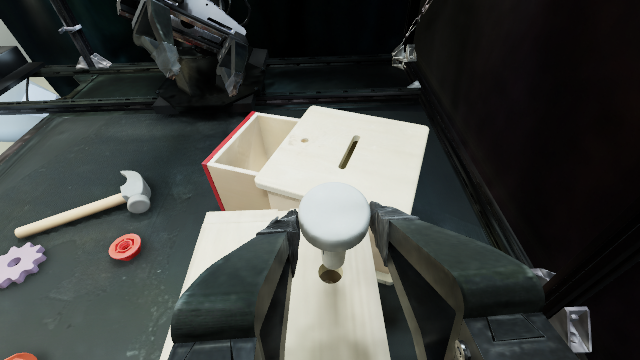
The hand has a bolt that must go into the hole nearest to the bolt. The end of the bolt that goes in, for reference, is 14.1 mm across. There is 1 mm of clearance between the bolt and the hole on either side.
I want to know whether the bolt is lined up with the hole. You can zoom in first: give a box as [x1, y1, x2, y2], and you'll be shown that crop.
[280, 170, 410, 300]
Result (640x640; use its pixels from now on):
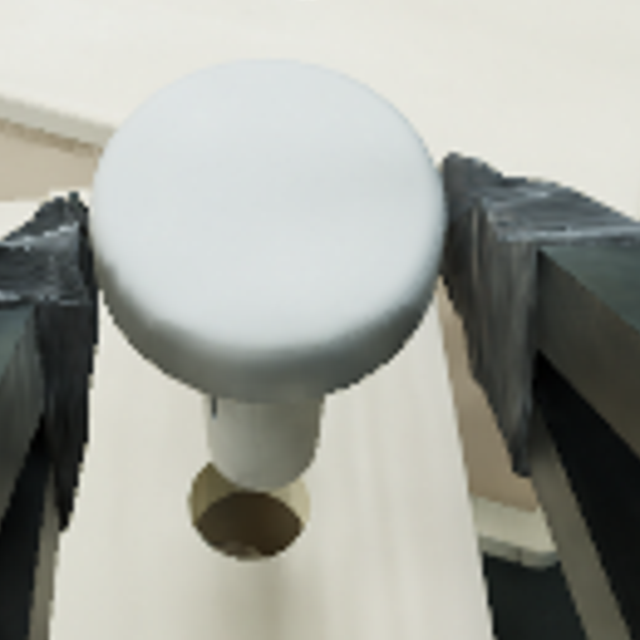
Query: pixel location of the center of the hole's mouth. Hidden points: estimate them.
(249, 502)
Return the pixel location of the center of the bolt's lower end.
(262, 438)
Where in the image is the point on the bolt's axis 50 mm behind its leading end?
(266, 223)
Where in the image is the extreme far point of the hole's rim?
(249, 448)
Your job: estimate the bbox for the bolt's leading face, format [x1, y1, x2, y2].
[206, 386, 318, 492]
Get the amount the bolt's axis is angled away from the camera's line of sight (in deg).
24°
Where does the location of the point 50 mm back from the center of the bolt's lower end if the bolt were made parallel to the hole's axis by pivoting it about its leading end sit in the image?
(264, 169)
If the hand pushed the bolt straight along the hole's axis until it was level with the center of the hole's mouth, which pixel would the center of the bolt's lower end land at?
(261, 523)
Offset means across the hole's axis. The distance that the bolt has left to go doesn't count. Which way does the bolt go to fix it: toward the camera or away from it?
Away from the camera, 3 mm.
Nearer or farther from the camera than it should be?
nearer
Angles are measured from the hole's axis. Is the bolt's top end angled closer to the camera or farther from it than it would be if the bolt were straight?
It's angled closer to the camera.
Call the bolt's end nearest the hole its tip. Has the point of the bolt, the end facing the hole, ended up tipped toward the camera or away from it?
Away from it
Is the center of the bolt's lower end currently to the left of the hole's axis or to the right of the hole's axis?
Right
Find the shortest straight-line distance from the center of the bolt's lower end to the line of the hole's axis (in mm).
3 mm
